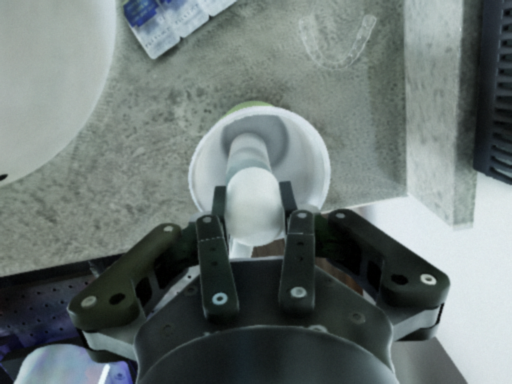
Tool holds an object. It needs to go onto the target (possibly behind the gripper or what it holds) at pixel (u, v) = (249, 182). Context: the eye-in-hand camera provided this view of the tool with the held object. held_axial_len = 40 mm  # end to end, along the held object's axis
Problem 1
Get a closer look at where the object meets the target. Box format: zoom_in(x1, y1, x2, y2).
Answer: zoom_in(170, 140, 290, 260)
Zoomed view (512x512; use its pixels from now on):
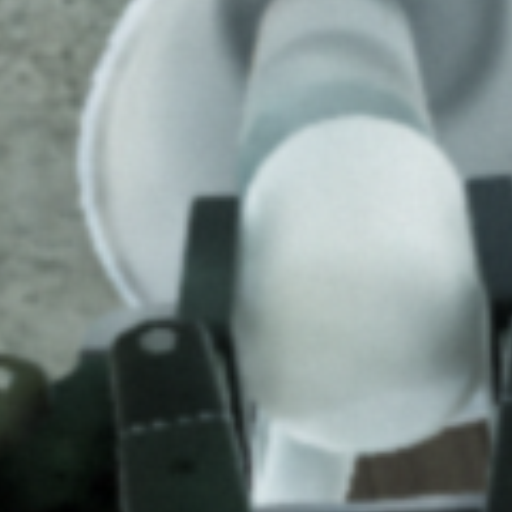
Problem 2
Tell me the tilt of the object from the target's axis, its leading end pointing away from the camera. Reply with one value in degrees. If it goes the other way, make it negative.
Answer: -3
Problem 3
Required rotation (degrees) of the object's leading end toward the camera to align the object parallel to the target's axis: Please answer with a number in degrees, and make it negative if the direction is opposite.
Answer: -3
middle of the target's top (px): (339, 180)
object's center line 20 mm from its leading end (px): (359, 279)
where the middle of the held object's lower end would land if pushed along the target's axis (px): (351, 176)
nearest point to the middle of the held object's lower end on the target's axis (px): (341, 221)
